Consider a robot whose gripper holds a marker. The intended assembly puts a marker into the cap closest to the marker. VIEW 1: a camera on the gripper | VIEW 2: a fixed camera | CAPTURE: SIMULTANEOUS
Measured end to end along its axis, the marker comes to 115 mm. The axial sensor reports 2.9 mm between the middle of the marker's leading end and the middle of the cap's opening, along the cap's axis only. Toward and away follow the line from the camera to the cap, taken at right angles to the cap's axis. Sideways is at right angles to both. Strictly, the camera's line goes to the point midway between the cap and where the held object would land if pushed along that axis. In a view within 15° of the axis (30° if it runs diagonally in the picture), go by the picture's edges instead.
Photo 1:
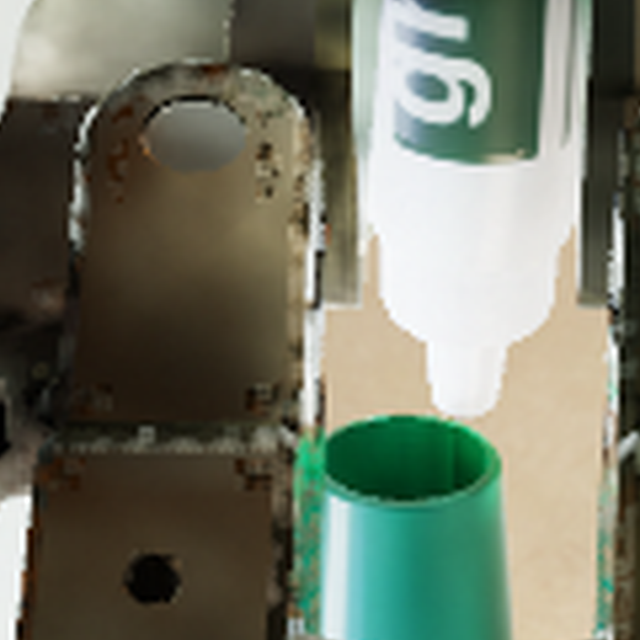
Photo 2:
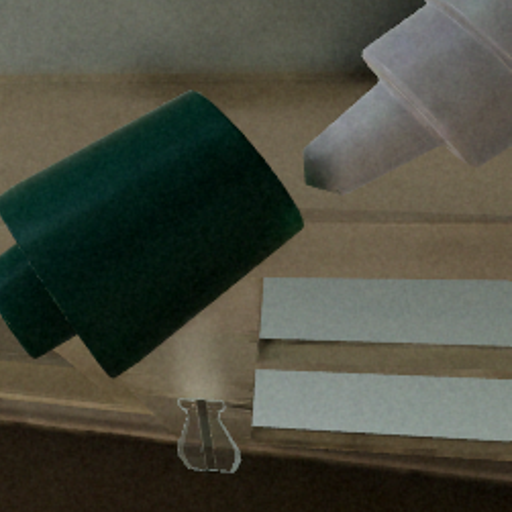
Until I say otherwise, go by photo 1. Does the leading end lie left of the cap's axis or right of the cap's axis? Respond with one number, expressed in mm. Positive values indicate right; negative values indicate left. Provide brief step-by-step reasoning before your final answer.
Leading end at (463, 415), cap at (405, 458)
Gap along the axis ≈ 2.9 mm
Pushed straight in, it lands at (463, 447)
Its miss has a component of 57.7 px right
Scale that way ≈ 12.8 px/mm
Offset = 57.7 / 12.8 = 4.5 mm
Final answer: +4.5
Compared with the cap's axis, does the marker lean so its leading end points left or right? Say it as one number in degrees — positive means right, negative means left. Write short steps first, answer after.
Leading end at (463, 415)
30 mm back along its center line: (475, 102)
If it were straight, that would be at (470, 55)
The difference has a component of 4.9 px right
At about 13.99 px/mm, that's 4.9 / 13.99 = 0.4 mm
Its back end leans asin(0.4 / 30) = 1° that way, so its leading end points left
Final answer: -1
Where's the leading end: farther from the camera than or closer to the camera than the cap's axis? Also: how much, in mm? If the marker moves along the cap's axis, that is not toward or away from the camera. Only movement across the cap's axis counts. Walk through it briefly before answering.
Photo 1: leading end at (463, 415), cap at (405, 458)
Photo 2: leading end at (305, 184), cap at (245, 155)
Let g be the gap along the axis, d the offset away from photo 1's camera, and s the offset to the right in photo 1
s ≈ 4.5 mm
In photo 1 it looks 3.4 mm out along the axis: 0.87 g + 0.5 d - 0.01 s = 3.4
In photo 2 it looks 2.7 mm out along the axis: 0.99 g - 0.16 d + 0.03 s = 2.7
Solving: g = 2.9 mm, d = 1.9 mm
Final answer: Farther, 1.9 mm
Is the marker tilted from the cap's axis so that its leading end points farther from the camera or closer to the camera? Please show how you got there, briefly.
If it were straight, the marker would be seen about 61° from end-on
It's seen about 48° from end-on
Its back end leans 61 - 48 = 13° closer to the camera, so its leading end points farther from the camera
Final answer: Farther
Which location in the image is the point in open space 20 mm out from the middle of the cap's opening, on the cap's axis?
(406, 225)
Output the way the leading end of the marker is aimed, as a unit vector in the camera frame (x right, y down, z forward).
[-0.11, 0.70, 0.70]
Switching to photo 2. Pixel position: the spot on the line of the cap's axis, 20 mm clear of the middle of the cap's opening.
(419, 40)
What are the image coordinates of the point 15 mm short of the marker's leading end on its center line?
(441, 91)
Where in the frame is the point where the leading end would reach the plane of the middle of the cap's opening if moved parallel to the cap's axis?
(279, 201)
